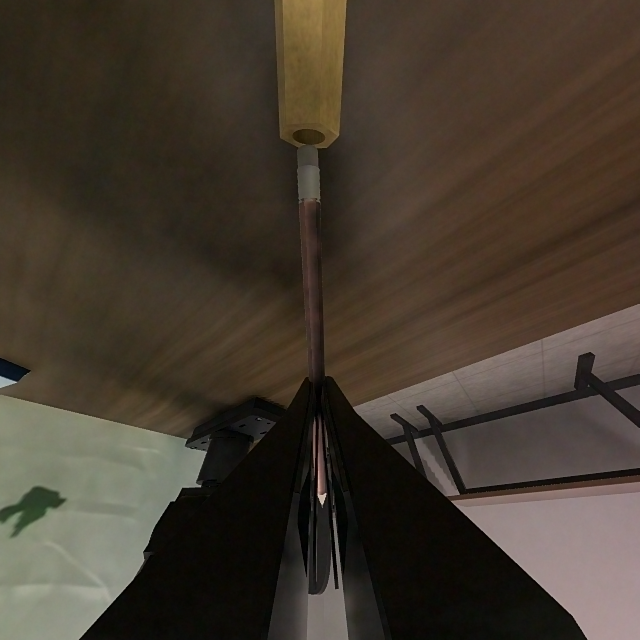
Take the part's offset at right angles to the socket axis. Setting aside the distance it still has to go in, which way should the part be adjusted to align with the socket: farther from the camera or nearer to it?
Farther
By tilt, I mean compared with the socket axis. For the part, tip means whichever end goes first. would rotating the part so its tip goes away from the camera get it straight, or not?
no
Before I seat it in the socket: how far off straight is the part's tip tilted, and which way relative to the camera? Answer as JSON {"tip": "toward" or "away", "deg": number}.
{"tip": "away", "deg": 5}
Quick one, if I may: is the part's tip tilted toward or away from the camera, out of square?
Away
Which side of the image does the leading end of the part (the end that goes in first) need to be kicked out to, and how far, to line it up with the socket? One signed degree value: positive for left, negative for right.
-3°
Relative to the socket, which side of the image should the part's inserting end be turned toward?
Right
